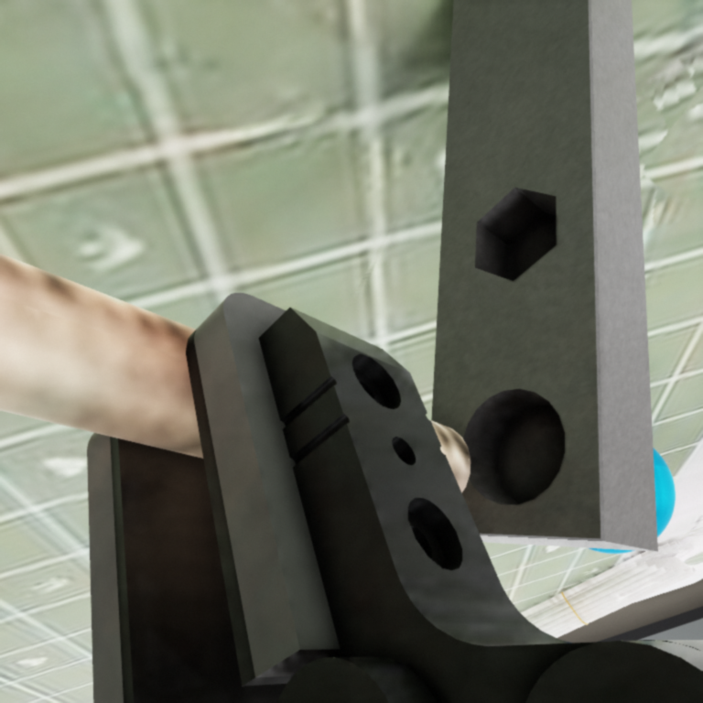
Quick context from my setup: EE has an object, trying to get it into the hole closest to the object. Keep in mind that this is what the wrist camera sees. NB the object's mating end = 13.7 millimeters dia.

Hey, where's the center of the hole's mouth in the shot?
(510, 445)
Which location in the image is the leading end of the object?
(437, 468)
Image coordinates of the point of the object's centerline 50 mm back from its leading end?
(168, 384)
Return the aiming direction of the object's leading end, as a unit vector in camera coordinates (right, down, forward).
[0.68, 0.30, 0.67]
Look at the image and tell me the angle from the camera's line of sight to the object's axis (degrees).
37.9 degrees
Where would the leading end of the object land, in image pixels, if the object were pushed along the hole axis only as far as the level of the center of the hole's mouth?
(459, 474)
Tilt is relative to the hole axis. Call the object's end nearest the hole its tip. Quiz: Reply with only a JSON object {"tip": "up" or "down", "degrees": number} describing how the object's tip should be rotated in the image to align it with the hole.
{"tip": "up", "degrees": 1.7}
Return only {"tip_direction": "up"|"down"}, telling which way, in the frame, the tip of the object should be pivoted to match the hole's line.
{"tip_direction": "up"}
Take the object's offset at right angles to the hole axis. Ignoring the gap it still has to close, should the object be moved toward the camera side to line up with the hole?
Yes
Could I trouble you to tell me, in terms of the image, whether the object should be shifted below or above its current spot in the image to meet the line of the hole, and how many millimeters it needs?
Above, 6.8 mm
